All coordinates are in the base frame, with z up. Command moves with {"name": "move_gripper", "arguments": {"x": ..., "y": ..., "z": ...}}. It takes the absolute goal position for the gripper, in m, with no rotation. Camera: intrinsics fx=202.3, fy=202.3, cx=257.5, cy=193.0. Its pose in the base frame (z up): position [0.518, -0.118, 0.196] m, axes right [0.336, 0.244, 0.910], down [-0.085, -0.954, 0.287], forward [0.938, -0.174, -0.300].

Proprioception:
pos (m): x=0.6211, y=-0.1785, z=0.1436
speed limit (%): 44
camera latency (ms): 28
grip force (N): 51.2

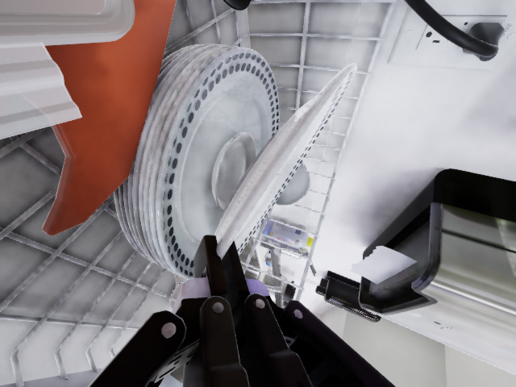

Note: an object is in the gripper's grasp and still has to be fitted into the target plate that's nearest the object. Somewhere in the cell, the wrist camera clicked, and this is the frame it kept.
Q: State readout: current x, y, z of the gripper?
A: x=0.6211, y=-0.1785, z=0.1436
